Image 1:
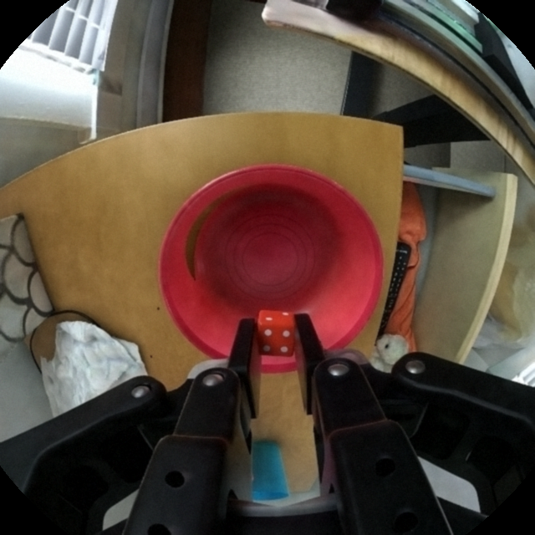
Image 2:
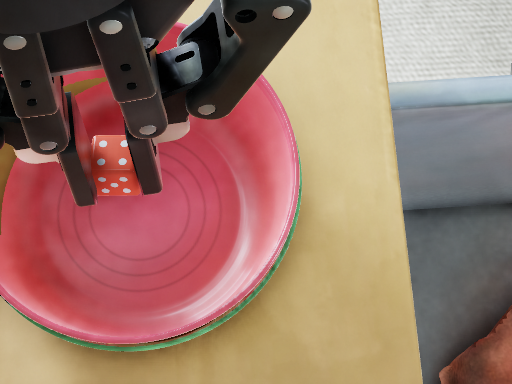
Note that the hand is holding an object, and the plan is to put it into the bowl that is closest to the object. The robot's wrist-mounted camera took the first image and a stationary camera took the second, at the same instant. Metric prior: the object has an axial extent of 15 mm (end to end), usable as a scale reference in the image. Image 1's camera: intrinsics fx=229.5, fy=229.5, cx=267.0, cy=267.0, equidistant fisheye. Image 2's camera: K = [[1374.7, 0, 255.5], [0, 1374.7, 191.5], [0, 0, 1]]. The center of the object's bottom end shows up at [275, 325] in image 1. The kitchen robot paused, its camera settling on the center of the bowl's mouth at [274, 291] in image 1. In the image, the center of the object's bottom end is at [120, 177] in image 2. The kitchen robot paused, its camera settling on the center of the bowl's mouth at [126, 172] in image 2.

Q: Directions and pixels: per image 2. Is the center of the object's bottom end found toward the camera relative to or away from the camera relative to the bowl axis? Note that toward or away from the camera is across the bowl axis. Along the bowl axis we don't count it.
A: Toward
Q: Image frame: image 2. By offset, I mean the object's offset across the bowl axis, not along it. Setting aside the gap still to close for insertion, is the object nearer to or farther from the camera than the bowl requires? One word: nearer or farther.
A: nearer
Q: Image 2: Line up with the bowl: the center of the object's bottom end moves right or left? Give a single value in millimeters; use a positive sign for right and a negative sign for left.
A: +2.7
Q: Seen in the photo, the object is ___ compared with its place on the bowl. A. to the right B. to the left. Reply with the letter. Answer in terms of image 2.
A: B
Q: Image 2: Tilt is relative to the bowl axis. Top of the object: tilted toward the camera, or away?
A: Away
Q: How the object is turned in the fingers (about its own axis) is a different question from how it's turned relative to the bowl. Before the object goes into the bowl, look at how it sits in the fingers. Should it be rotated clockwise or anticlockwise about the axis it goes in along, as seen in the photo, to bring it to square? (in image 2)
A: It should be rotated anticlockwise.
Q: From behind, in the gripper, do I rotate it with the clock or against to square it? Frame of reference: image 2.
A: against
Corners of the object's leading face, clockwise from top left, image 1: [259, 308], [294, 311], [290, 341], [257, 339]
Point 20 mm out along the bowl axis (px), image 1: [277, 313]
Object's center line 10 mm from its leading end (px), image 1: [276, 335]
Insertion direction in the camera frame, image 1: [-0.03, -0.38, 0.93]
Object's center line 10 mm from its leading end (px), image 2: [115, 161]
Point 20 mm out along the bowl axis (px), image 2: [120, 152]
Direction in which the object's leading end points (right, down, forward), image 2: [0.07, 0.53, 0.85]
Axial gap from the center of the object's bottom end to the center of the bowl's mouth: 18.0 mm
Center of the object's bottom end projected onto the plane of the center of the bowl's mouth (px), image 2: [126, 195]
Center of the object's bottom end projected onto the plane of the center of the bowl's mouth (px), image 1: [273, 305]
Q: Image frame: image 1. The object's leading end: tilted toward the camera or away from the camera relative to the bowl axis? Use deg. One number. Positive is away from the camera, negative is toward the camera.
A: +13.4
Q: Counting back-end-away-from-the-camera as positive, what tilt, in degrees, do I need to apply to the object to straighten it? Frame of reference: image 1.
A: 13.4 degrees
